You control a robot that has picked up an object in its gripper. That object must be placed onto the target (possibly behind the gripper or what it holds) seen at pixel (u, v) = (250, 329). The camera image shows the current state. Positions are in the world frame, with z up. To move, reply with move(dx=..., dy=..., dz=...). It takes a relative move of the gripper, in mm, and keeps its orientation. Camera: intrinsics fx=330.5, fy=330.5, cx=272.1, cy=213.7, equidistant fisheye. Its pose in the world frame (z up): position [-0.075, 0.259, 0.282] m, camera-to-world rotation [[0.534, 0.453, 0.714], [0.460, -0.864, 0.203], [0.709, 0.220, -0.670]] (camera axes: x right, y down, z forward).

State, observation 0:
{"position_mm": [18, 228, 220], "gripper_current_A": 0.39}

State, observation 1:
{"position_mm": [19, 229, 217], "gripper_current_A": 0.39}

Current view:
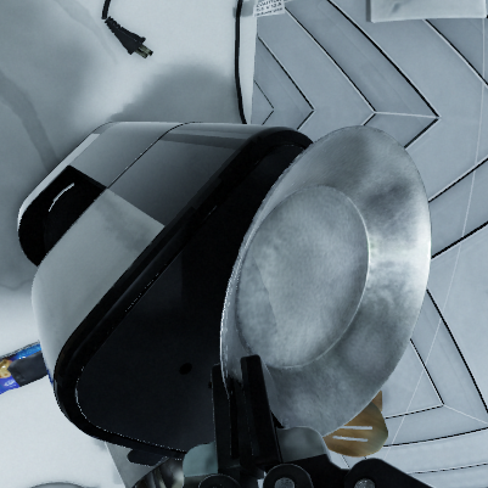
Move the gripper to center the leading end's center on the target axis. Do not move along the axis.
move(dx=-3, dy=-34, dz=0)
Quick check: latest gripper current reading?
0.39 A
